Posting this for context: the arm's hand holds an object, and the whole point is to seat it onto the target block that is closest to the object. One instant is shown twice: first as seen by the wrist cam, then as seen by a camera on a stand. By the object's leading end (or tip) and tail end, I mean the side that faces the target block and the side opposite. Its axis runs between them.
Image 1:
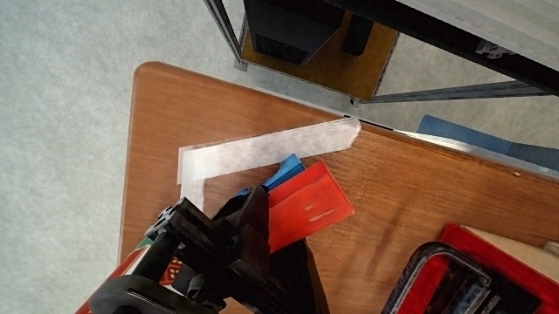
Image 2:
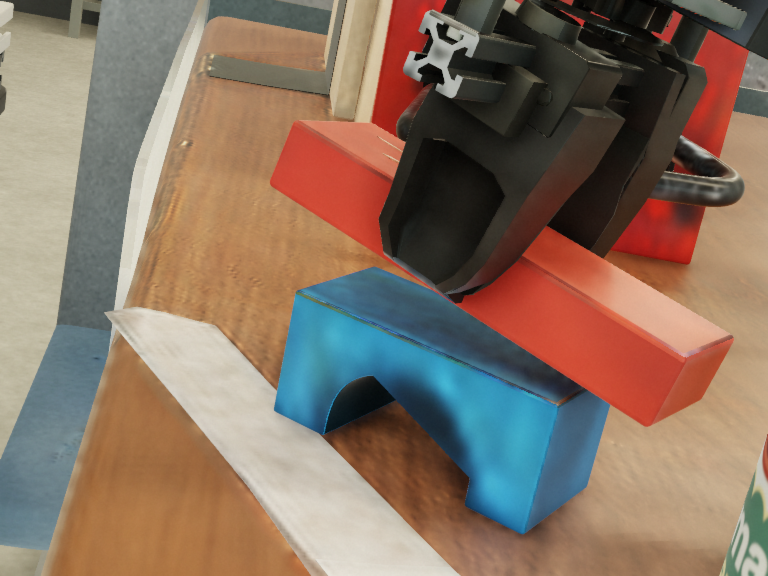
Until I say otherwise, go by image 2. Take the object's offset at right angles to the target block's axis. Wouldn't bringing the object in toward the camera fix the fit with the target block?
No
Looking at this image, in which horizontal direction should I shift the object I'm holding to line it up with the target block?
To the left.
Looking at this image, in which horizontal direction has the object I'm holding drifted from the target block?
To the right.
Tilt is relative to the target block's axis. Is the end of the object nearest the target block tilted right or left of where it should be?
left
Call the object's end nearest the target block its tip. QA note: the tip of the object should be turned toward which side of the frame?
Right
